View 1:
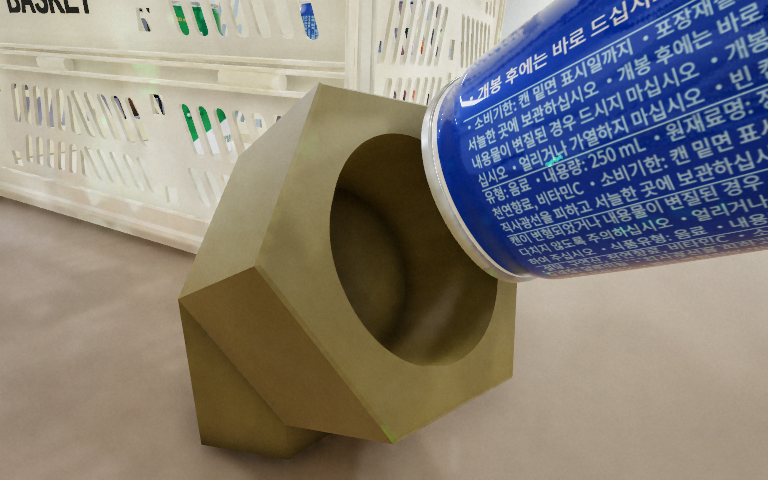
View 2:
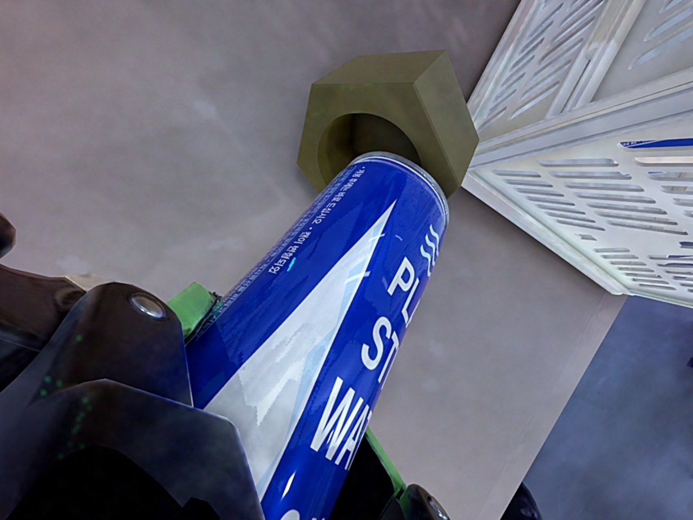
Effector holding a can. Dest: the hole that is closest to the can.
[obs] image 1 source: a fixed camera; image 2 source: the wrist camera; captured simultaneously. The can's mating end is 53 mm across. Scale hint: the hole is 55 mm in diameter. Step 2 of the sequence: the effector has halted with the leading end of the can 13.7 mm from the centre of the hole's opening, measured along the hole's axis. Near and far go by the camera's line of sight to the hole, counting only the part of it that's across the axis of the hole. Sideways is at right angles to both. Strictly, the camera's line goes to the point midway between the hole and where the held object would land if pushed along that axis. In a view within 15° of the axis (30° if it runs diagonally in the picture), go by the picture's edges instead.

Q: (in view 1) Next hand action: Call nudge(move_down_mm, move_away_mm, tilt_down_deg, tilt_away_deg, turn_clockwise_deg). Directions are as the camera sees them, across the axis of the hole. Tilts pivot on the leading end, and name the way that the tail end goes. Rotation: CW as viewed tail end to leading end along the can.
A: nudge(9.3, -15.9, -1, 1, 0)
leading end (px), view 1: (497, 177)
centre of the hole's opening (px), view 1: (427, 244)
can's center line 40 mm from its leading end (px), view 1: (699, 99)
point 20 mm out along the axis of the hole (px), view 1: (500, 222)
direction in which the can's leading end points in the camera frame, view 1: [-0.64, 0.22, 0.73]
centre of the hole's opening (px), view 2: (366, 173)
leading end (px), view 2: (389, 207)
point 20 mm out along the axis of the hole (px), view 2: (347, 197)
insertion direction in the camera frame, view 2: [0.46, -0.70, 0.54]
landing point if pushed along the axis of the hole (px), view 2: (400, 190)
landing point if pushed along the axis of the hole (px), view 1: (452, 195)
